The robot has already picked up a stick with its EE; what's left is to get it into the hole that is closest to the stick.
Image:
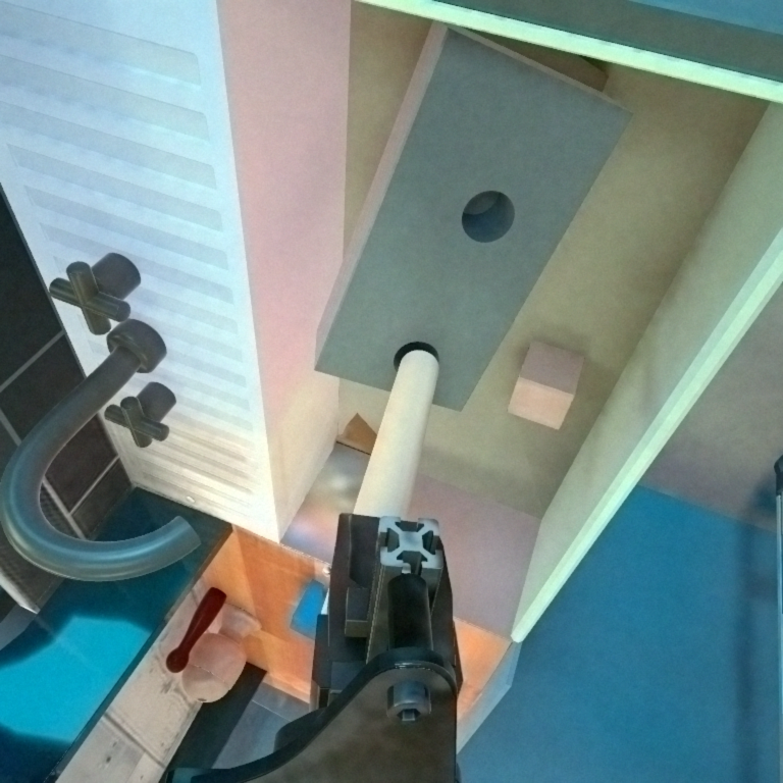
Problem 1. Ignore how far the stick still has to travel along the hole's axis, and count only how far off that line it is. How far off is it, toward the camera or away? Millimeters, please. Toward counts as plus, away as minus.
+2.3 mm

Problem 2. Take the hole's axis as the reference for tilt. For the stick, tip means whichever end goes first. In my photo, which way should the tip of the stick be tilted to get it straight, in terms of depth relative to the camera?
Toward the camera

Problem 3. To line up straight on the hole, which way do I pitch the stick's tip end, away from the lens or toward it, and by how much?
Toward the lens, 7°

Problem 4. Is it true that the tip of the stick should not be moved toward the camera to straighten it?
No

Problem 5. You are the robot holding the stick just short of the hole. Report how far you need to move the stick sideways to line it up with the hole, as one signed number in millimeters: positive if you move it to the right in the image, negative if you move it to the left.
-1.0 mm

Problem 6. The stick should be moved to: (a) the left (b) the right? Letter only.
a

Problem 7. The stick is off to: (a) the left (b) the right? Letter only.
b

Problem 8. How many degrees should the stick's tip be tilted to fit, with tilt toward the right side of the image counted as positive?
-12°

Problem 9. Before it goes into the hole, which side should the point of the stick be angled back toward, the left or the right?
It should be angled back toward the left.

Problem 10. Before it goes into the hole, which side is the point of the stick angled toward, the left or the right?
It's angled toward the right.
